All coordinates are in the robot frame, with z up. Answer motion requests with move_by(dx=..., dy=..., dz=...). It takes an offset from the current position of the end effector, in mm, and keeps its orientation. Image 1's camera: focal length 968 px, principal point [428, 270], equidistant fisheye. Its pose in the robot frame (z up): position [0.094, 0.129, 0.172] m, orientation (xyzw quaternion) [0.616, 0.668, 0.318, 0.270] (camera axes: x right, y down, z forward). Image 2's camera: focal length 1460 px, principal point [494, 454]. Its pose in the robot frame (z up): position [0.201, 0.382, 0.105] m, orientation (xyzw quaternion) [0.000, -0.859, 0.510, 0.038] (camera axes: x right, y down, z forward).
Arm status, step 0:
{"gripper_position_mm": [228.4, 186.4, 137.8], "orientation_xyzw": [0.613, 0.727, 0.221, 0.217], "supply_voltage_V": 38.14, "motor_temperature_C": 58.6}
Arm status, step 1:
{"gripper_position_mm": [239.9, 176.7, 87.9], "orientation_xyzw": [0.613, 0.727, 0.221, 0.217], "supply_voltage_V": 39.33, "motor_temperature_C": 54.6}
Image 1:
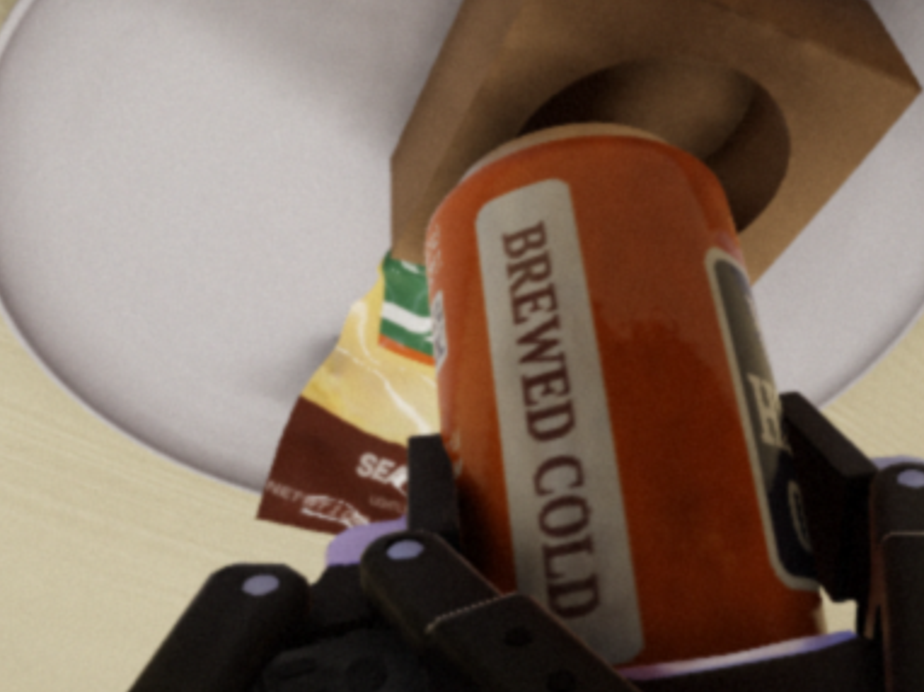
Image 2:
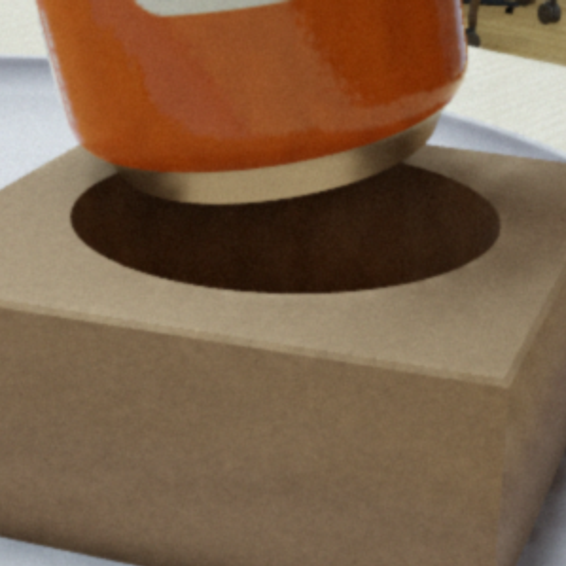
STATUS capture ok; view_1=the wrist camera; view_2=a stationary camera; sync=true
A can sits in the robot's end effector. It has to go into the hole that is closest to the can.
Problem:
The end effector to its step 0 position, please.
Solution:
move_by(dx=-11.5, dy=9.7, dz=49.9)
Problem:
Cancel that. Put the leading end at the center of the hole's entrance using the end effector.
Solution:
move_by(dx=-2.8, dy=16.3, dz=-4.8)
